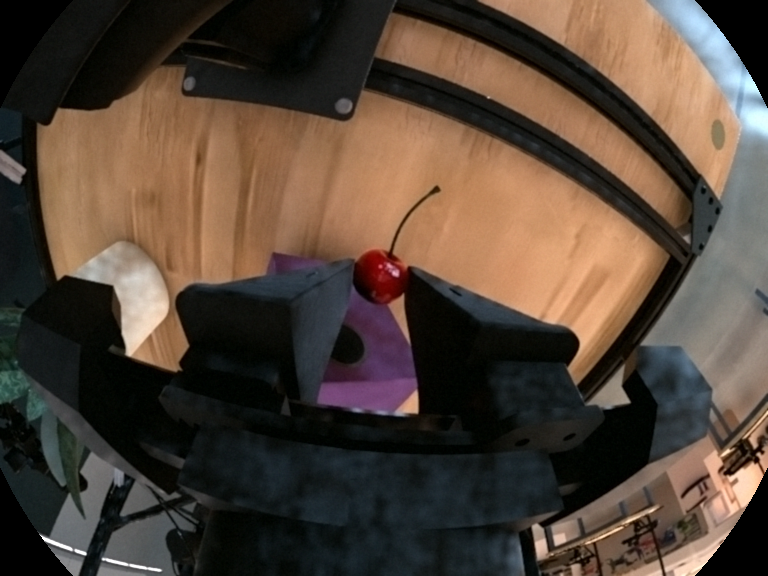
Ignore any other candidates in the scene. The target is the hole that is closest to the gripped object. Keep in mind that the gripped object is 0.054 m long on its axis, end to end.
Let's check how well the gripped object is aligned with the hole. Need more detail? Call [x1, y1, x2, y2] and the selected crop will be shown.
[200, 150, 510, 460]
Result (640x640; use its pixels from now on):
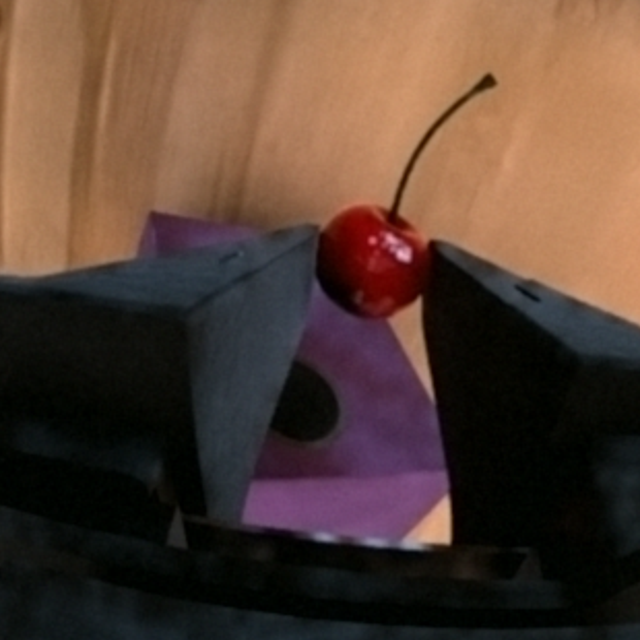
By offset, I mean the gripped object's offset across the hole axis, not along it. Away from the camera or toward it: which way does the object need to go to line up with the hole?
away
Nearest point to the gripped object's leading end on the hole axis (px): (351, 299)
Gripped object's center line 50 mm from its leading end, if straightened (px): (473, 90)
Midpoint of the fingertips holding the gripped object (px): (373, 243)
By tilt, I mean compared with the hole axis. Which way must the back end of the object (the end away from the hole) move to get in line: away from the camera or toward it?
Toward it
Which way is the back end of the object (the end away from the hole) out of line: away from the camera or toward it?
Away from the camera
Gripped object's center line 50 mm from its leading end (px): (470, 85)
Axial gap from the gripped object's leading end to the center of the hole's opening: 31.7 mm
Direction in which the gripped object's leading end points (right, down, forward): [-0.47, 0.81, 0.35]
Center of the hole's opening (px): (294, 397)
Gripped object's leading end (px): (348, 303)
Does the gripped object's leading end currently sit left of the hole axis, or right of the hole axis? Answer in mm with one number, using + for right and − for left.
0.0
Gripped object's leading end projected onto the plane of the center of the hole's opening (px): (290, 402)
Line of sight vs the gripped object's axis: 66.5 degrees
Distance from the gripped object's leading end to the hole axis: 2.2 mm
